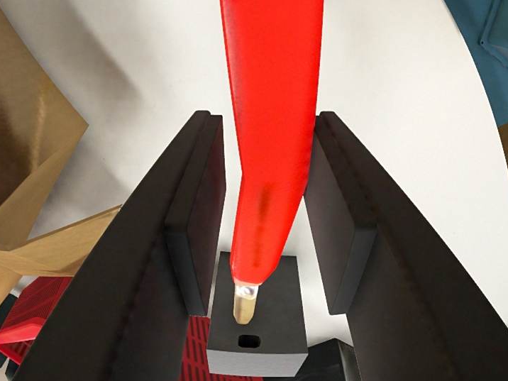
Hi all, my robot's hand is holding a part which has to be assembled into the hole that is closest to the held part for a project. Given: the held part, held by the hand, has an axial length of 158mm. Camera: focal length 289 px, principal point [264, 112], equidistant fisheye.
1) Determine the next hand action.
Swing the part's back end 5 degrees to the far side, pivoting on its leading end. Move the part 4.5 mm right and 3.7 mm to the near side. Then slide it straight in.
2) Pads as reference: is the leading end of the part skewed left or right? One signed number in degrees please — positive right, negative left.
-4
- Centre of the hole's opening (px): [248, 341]
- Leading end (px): [242, 320]
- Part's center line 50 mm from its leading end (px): [246, 266]
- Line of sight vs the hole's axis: 25 degrees
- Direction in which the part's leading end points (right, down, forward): [-0.08, 0.90, 0.42]
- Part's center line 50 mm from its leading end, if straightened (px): [249, 258]
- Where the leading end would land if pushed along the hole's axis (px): [241, 334]
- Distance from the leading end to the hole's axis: 5.8 mm
